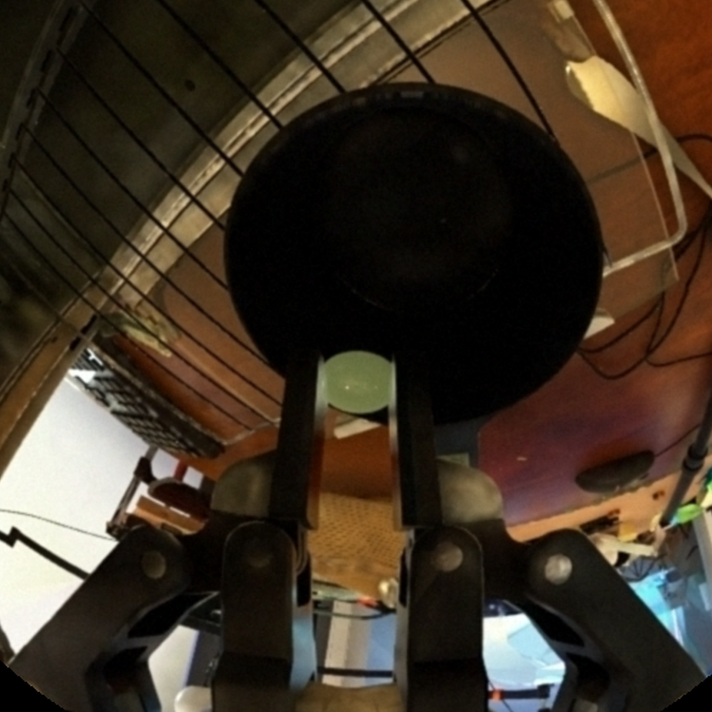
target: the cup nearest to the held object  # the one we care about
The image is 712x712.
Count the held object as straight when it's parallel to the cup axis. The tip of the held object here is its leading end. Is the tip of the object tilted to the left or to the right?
The tip is tilted to the left.
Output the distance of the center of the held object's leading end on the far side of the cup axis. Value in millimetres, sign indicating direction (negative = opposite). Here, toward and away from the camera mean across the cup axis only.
+17.5
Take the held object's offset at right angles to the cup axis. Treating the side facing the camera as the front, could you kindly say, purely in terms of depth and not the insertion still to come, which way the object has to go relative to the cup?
Toward the front
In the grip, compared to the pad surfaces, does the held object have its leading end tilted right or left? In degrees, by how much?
0°
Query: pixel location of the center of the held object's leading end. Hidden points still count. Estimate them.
(358, 371)
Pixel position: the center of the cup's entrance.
(417, 315)
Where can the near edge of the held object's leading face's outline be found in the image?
(358, 346)
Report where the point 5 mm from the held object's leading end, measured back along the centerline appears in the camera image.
(358, 387)
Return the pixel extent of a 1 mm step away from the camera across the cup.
3.5
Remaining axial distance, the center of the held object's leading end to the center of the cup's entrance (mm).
2.3 mm
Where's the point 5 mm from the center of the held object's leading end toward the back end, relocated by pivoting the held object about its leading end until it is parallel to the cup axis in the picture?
(356, 387)
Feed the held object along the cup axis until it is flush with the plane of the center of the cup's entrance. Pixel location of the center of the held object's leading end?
(359, 363)
